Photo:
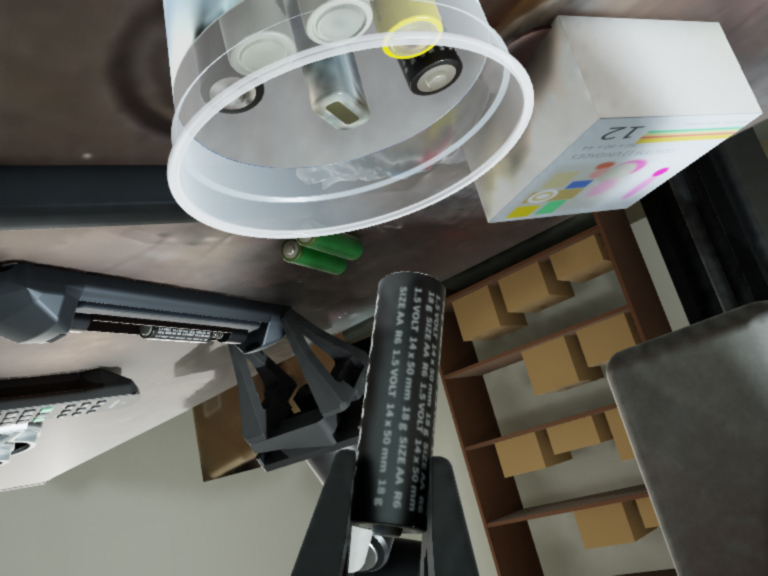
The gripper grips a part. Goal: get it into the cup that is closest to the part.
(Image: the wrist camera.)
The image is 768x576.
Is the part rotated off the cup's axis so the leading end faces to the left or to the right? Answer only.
right

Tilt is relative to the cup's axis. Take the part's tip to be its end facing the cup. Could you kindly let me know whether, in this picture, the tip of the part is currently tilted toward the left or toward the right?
The tip is tilted toward the right.

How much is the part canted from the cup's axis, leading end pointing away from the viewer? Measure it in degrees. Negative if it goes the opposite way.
12

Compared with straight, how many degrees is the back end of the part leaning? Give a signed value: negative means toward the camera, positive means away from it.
-12°

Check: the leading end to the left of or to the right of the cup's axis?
right
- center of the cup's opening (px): (356, 161)
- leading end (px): (412, 284)
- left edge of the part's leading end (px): (379, 283)
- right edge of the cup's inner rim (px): (523, 113)
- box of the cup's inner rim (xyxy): [179, 45, 523, 235]
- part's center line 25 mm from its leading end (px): (400, 399)
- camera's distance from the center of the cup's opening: 15.1 cm
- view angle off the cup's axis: 63 degrees
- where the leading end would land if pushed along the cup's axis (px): (375, 155)
